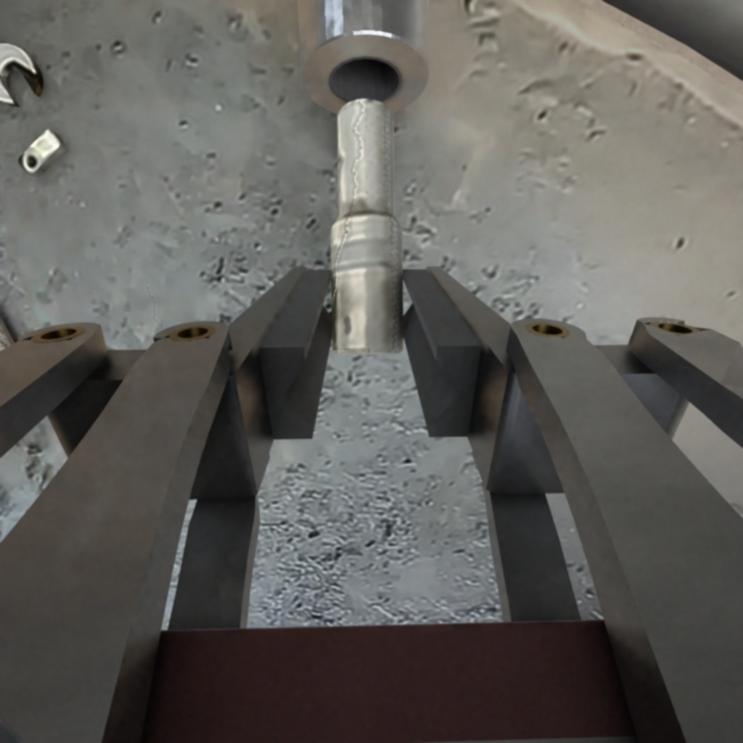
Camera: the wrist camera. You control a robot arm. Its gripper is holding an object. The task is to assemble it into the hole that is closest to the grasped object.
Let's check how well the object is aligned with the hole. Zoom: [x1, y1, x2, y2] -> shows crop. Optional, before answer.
[230, 0, 570, 340]
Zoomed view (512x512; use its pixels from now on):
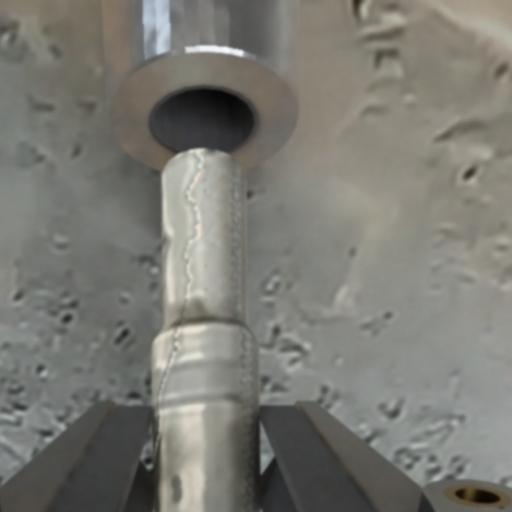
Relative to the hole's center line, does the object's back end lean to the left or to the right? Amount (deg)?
left, 1 deg
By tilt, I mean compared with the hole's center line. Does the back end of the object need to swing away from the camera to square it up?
Yes
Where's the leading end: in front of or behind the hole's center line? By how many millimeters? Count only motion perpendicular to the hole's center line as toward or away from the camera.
behind, 2.3 mm
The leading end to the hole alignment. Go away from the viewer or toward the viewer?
toward
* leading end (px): (203, 177)
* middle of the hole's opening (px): (203, 124)
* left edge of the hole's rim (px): (152, 126)
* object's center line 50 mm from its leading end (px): (206, 414)
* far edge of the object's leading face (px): (204, 203)
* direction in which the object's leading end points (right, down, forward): [-0.01, -1.00, -0.02]
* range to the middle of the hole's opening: 14.5 cm
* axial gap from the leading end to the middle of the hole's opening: 8.7 mm
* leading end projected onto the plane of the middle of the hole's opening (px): (202, 132)
